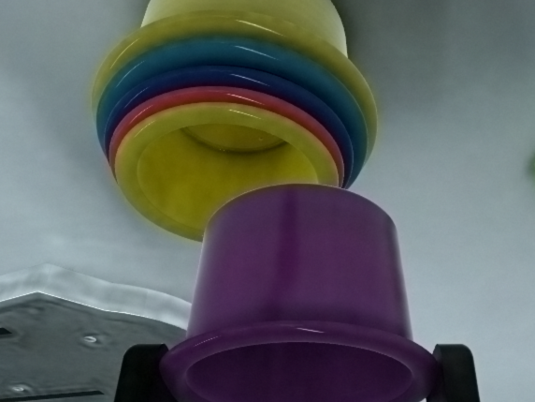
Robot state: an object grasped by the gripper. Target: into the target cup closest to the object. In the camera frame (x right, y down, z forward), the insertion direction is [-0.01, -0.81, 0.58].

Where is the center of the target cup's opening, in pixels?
[228, 189]
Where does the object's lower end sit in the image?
[301, 235]
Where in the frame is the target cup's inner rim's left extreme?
[134, 183]
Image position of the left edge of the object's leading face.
[209, 230]
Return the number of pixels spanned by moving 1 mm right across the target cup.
3.4
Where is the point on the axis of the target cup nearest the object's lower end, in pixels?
[220, 264]
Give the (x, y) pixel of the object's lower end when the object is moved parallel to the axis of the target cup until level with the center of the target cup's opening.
[302, 158]
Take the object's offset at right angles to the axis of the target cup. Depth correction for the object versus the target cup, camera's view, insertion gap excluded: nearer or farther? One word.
farther
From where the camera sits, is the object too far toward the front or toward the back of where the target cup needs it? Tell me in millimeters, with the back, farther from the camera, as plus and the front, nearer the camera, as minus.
-16.3 mm
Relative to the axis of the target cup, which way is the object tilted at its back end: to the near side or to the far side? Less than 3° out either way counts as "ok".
ok
